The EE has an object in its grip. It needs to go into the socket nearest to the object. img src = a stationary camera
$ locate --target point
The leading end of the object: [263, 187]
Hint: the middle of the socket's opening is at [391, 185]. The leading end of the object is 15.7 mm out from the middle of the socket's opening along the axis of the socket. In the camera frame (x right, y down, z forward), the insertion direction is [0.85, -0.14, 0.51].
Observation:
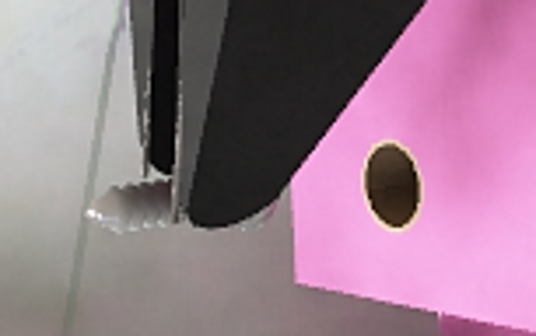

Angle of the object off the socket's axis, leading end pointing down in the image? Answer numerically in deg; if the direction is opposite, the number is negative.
0
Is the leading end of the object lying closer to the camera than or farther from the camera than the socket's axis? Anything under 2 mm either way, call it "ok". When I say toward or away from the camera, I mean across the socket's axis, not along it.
Closer
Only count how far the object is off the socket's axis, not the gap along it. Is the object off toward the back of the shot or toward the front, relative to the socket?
Toward the front
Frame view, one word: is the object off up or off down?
up
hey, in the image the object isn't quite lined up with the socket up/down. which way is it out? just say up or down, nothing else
up
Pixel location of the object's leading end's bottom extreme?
[269, 227]
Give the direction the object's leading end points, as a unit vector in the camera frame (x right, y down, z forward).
[0.85, -0.14, 0.50]
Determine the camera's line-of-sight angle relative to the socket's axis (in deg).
51
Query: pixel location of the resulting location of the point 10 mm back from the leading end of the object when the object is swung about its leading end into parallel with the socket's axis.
[151, 204]
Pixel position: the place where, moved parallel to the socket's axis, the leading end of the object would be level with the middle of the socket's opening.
[423, 162]
